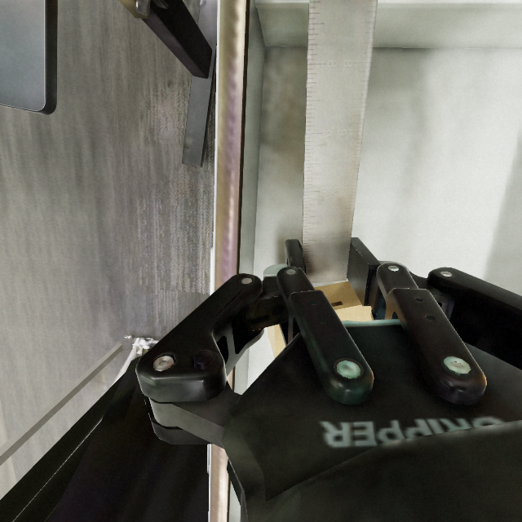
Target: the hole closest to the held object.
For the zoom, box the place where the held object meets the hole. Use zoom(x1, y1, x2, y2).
zoom(110, 80, 420, 390)
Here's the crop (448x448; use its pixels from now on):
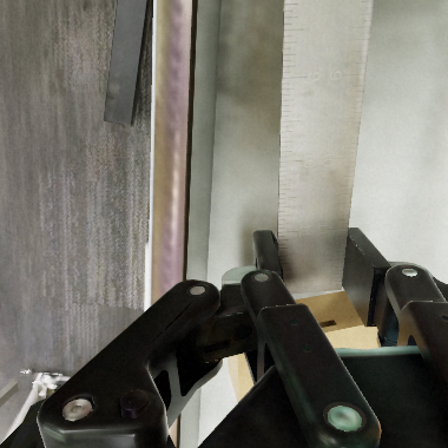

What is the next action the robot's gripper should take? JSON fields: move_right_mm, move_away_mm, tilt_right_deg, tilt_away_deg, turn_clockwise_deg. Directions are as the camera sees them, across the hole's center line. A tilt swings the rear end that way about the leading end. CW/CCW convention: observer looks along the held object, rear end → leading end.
{"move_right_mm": 0.2, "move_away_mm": 10.8, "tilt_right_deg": 1, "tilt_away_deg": -8, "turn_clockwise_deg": -6}

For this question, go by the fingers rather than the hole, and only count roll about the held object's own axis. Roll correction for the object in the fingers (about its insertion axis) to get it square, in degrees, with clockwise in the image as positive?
5°
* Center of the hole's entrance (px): [305, 328]
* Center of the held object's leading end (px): [308, 291]
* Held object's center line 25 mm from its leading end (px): [312, 232]
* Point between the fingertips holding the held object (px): [305, 251]
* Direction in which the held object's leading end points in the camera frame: [0.04, 0.89, 0.46]
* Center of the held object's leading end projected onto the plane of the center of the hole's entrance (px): [304, 345]
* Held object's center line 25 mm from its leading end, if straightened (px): [313, 237]
